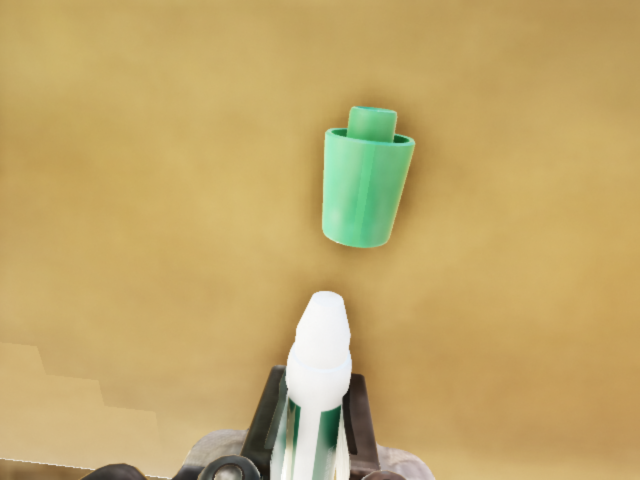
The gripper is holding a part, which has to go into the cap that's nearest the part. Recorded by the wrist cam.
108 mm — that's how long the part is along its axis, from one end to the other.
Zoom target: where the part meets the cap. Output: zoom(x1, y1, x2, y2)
zoom(180, 170, 430, 420)
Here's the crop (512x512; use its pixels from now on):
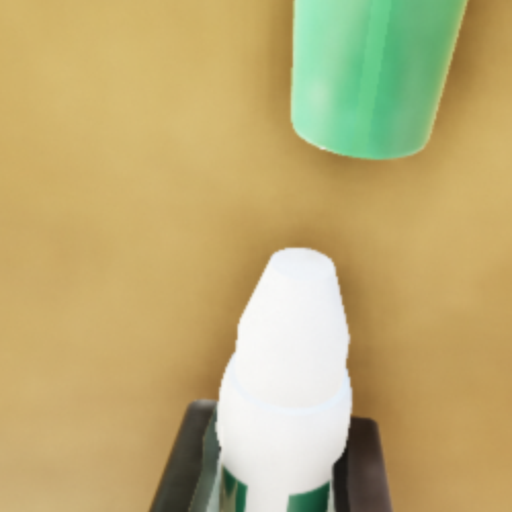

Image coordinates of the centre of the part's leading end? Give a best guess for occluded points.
(302, 263)

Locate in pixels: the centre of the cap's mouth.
(359, 129)

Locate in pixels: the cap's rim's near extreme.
(357, 155)

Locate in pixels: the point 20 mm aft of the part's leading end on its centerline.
(286, 393)

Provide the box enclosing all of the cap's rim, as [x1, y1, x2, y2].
[297, 106, 422, 156]

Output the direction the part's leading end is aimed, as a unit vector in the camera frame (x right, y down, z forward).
[0.10, -0.93, -0.35]

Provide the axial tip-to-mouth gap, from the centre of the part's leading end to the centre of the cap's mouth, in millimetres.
18.0

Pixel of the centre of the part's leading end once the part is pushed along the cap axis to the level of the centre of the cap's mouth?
(318, 132)

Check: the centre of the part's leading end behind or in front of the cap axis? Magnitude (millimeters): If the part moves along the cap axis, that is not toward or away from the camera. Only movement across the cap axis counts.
2.5 mm in front

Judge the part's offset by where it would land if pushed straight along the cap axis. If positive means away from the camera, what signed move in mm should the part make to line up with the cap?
+2.5 mm

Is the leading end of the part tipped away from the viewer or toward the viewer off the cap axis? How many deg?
4° away

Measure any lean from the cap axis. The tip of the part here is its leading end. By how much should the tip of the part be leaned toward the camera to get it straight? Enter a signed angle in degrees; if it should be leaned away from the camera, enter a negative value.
4°

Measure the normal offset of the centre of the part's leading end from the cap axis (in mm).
5.3
